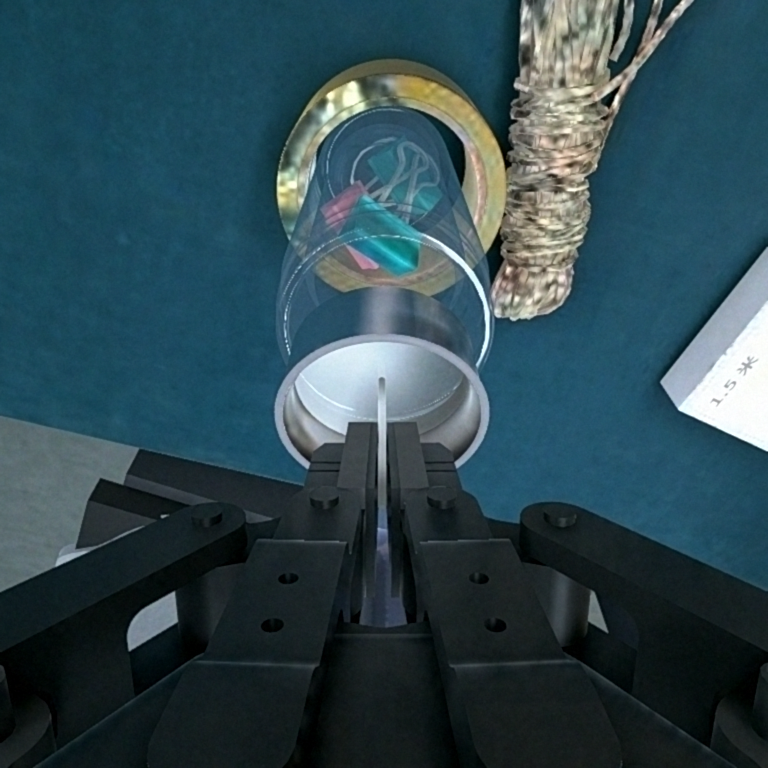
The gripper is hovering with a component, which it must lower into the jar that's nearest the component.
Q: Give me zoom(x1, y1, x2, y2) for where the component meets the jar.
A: zoom(190, 150, 630, 590)
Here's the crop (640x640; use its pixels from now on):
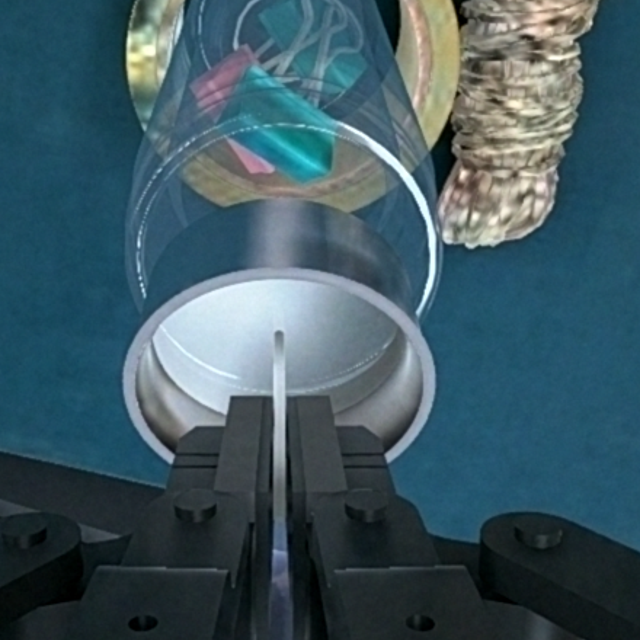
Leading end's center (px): (279, 309)
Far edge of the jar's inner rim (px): (284, 384)
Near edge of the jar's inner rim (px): (284, 128)
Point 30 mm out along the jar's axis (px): (284, 345)
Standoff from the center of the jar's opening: 17 mm
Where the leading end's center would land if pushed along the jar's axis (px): (279, 268)

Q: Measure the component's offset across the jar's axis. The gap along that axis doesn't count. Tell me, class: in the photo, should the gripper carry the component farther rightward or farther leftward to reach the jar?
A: It should carry it farther rightward.

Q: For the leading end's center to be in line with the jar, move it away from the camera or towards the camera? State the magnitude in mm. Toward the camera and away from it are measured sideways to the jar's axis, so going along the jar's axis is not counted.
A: 1 mm towards

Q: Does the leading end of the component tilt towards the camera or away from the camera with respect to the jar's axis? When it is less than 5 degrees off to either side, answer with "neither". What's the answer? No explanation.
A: Towards

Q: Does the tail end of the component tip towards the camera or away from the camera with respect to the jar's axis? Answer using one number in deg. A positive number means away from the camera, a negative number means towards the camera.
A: 11
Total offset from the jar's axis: 1 mm
